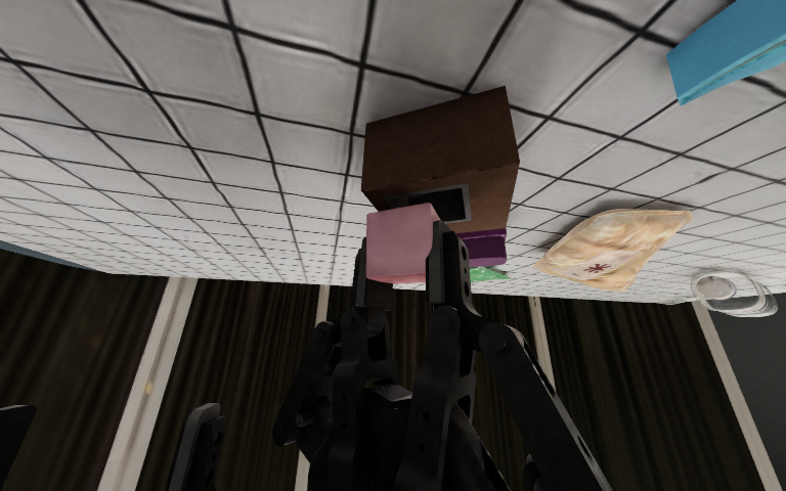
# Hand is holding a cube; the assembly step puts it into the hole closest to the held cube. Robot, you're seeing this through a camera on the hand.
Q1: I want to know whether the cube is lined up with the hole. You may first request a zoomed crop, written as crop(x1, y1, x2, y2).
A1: crop(320, 140, 500, 320)
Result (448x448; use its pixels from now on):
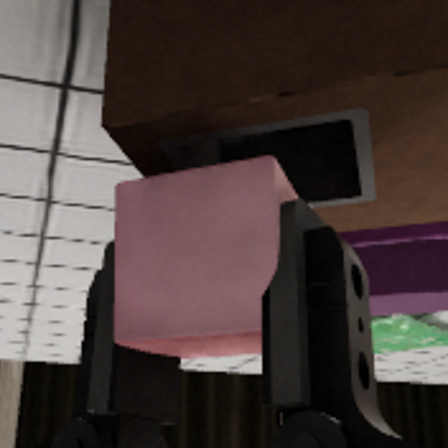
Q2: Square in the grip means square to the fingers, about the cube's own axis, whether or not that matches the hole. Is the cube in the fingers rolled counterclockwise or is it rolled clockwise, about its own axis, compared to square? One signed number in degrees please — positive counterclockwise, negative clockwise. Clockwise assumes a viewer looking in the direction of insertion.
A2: -11
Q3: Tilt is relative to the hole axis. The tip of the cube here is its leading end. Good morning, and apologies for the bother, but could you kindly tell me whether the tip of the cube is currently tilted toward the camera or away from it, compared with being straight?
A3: Toward
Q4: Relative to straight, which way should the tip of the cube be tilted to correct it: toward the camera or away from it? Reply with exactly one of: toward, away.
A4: away
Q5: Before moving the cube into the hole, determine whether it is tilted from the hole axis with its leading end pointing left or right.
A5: Left
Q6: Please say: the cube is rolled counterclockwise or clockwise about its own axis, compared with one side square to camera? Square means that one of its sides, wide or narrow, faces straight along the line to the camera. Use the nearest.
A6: Counterclockwise
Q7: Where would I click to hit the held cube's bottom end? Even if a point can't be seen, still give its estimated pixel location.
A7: (216, 195)
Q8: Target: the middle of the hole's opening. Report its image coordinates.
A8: (275, 173)
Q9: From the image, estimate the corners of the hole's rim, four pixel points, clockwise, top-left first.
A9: (175, 146), (351, 118), (362, 196), (219, 214)
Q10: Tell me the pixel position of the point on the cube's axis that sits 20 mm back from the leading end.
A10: (219, 286)
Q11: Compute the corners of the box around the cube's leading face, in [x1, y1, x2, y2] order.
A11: [113, 152, 306, 227]
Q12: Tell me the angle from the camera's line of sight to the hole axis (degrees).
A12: 62
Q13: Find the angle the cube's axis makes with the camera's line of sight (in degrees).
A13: 69
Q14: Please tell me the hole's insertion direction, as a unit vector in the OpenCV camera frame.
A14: [0.02, -0.94, 0.35]
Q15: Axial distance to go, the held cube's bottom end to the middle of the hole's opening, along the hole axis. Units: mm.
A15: 4 mm
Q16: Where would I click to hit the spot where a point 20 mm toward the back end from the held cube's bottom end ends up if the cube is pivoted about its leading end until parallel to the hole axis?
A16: (215, 284)
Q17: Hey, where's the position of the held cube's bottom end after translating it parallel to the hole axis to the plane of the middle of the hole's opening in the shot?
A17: (216, 177)
